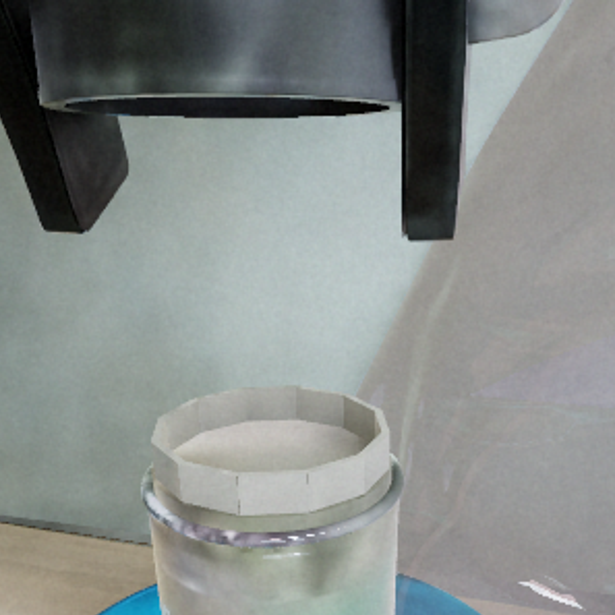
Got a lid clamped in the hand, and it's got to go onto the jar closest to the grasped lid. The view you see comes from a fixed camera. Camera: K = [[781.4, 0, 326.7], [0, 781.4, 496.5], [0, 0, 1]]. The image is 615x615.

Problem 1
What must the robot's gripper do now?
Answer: Tilt the lid's top 4 degrees towards the camera, pivoting on its leading end. Move the lid 3.8 mm right and 13.7 mm away from the camera. Then slide it straight on.
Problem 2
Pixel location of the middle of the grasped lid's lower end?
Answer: (230, 109)
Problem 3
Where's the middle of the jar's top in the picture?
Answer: (271, 424)
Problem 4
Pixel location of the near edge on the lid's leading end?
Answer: (226, 94)
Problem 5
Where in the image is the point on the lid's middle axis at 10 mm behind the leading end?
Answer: (226, 25)
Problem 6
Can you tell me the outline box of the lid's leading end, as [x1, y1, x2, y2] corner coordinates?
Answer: [40, 94, 412, 118]
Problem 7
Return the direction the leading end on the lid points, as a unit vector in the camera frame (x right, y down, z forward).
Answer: [0.00, 0.92, 0.39]
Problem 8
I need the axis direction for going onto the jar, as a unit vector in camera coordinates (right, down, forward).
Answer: [0.01, 0.89, 0.46]
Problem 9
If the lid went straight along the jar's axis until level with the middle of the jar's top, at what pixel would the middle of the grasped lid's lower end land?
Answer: (251, 456)
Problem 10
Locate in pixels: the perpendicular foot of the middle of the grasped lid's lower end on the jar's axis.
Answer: (256, 107)
